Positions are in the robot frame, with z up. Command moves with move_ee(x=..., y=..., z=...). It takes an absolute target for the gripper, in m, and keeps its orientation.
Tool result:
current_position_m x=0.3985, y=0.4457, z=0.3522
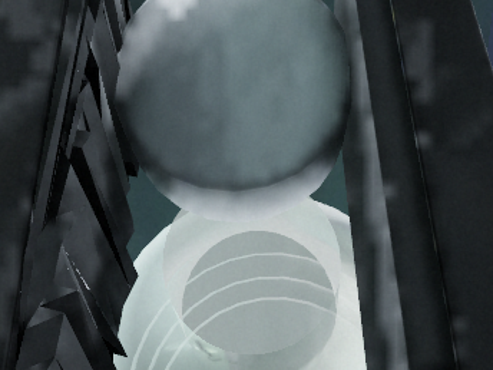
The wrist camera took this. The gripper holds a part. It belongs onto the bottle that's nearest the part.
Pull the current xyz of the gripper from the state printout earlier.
x=0.3985, y=0.4457, z=0.3522

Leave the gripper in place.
move_ee(x=0.3985, y=0.4457, z=0.3522)
